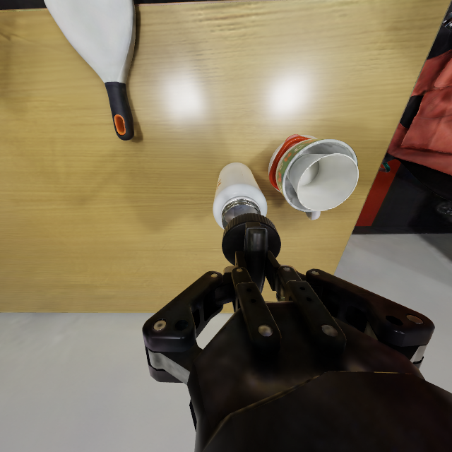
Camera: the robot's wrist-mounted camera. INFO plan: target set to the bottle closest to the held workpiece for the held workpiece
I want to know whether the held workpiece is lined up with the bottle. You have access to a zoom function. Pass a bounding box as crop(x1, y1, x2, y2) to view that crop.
crop(170, 190, 310, 330)
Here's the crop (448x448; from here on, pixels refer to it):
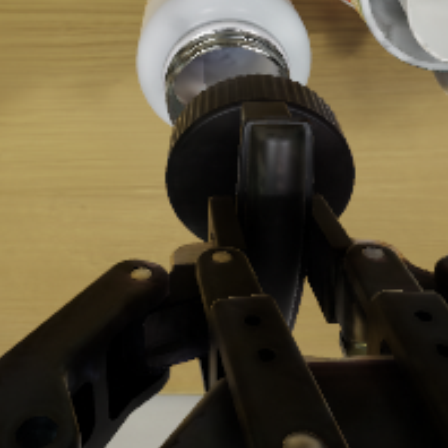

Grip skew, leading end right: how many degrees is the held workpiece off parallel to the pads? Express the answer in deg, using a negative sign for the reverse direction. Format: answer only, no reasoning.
4

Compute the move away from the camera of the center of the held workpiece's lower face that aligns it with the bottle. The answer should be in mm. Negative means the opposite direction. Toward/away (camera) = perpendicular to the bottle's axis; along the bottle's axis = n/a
-1.5

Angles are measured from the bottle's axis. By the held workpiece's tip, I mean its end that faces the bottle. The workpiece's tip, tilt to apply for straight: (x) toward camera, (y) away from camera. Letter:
x

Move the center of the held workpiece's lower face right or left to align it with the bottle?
left

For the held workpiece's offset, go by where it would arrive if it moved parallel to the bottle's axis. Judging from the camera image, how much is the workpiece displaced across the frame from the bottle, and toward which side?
7.2 mm toward the right

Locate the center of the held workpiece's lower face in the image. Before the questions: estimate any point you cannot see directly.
(254, 151)

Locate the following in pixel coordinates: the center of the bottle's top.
(229, 102)

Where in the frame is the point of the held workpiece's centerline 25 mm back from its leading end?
(259, 188)

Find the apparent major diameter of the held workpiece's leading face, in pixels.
173

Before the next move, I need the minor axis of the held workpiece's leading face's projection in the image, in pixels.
145

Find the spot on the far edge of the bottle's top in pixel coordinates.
(238, 154)

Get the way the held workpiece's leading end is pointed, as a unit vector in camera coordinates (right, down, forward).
[0.05, -0.47, 0.88]

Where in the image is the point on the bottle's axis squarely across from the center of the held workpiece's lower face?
(235, 151)

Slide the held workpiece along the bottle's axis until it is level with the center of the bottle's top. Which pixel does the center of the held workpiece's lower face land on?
(245, 102)
